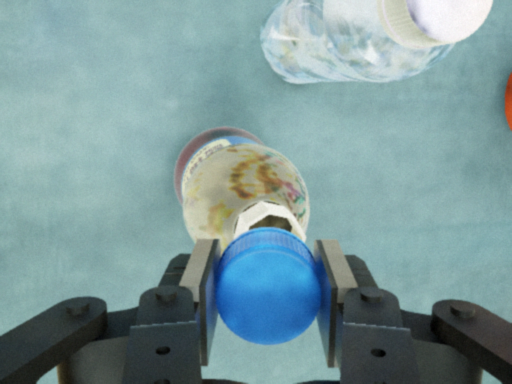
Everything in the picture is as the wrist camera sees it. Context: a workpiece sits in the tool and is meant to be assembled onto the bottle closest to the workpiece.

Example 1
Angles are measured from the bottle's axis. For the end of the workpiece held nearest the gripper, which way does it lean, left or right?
left
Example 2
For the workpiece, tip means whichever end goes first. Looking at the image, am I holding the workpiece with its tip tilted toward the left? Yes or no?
No
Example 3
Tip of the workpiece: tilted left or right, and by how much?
Right by 11.0°
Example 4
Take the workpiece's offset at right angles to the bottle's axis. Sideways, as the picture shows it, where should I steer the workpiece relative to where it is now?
Further right
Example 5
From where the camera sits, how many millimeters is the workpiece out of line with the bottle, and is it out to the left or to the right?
8.4 mm, to the left
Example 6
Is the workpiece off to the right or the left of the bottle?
It's off to the left.
